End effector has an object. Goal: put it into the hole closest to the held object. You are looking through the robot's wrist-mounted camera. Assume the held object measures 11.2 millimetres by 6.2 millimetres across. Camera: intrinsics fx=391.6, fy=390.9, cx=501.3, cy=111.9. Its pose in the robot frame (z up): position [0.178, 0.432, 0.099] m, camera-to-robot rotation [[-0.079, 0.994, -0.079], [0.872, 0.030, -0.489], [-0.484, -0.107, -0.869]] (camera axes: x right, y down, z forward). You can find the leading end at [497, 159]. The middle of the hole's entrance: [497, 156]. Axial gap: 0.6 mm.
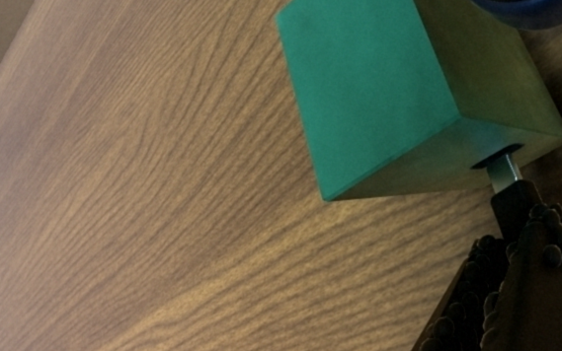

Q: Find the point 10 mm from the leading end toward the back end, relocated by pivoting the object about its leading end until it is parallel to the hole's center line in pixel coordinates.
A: [514, 197]
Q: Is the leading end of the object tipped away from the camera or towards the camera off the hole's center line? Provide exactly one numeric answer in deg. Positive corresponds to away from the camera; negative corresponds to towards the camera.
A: 6
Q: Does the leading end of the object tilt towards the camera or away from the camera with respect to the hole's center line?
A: away
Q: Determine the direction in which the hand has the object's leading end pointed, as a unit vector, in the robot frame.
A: [-0.83, -0.55, -0.10]
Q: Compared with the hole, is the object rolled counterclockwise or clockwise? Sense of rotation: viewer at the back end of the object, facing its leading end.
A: counterclockwise
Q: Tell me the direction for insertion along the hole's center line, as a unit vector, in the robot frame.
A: [-0.85, -0.52, 0.00]
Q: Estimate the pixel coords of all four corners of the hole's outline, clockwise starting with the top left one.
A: [468, 168], [511, 143], [525, 145], [484, 168]
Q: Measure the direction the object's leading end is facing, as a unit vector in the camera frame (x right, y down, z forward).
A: [-0.37, -0.83, 0.42]
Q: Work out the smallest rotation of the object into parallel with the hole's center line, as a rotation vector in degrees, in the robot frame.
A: [-3, 5, -2]
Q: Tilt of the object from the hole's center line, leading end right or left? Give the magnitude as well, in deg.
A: 1 degree right
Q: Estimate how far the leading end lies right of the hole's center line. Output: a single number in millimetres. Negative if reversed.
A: -0.2
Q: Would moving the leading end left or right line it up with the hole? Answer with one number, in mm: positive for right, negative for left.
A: 0.2
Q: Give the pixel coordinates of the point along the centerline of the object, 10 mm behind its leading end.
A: [513, 197]
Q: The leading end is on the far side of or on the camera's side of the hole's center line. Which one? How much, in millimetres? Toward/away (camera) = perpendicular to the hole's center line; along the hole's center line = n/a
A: 0.3 mm to the far side
